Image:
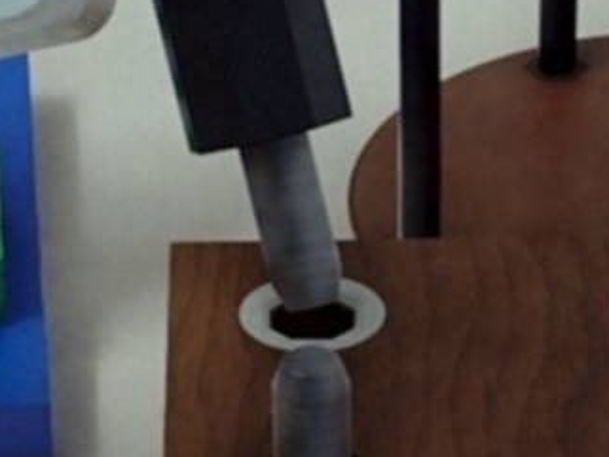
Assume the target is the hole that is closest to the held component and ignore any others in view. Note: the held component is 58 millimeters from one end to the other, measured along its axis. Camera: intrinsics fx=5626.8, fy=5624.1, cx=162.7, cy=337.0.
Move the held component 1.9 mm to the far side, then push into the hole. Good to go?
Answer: Not yet. Tilt the held component's top 13° right and 26° to the near side, pivoting on its bottom. Then make that move, and push it straight in.
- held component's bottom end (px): [313, 305]
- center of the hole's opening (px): [312, 313]
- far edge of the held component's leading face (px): [316, 301]
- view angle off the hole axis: 58°
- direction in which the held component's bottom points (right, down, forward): [0.24, 0.97, 0.09]
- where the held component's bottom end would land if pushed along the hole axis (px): [313, 320]
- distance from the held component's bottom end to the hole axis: 1.9 mm
